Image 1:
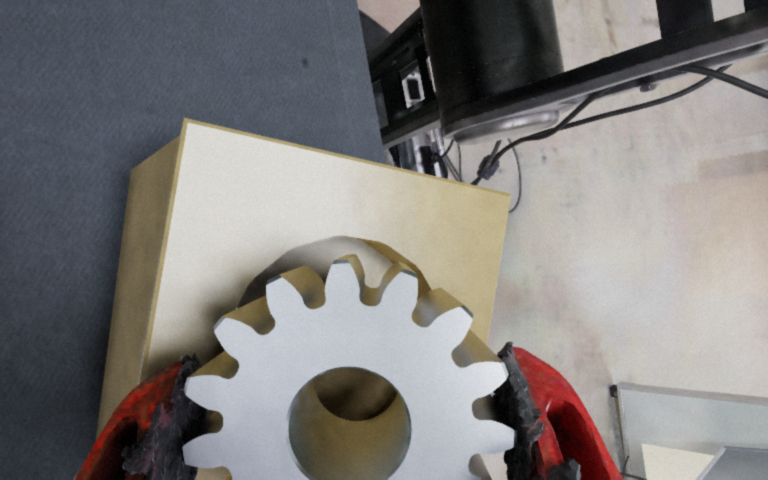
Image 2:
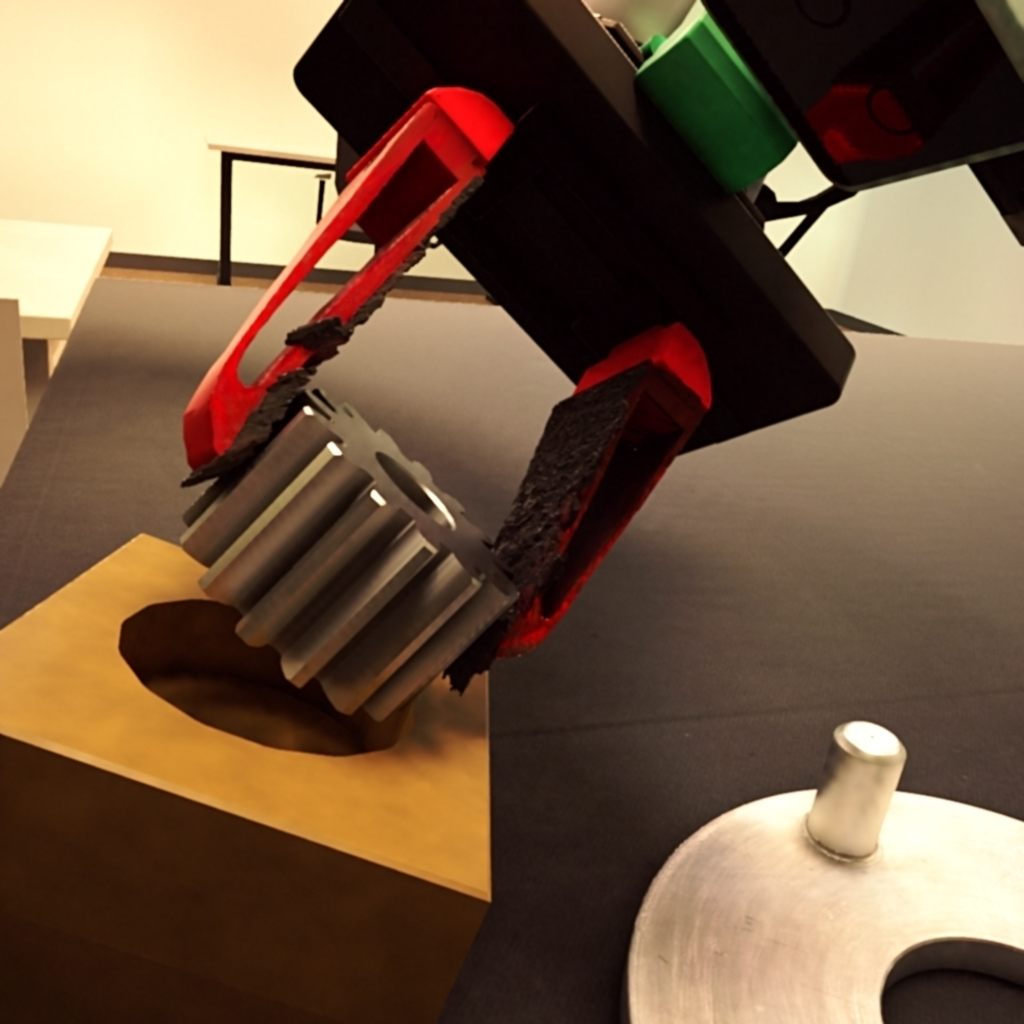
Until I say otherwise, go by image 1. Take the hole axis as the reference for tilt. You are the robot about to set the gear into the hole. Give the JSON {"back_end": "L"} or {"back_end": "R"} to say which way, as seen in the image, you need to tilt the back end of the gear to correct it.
{"back_end": "R"}

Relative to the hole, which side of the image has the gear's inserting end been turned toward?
Right

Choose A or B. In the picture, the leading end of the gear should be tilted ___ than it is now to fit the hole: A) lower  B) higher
B

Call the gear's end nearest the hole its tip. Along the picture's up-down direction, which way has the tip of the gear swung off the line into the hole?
Downward

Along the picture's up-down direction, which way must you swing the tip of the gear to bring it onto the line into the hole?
Upward

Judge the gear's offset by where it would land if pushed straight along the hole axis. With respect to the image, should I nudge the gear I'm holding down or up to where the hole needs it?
up

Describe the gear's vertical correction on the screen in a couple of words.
Move it up
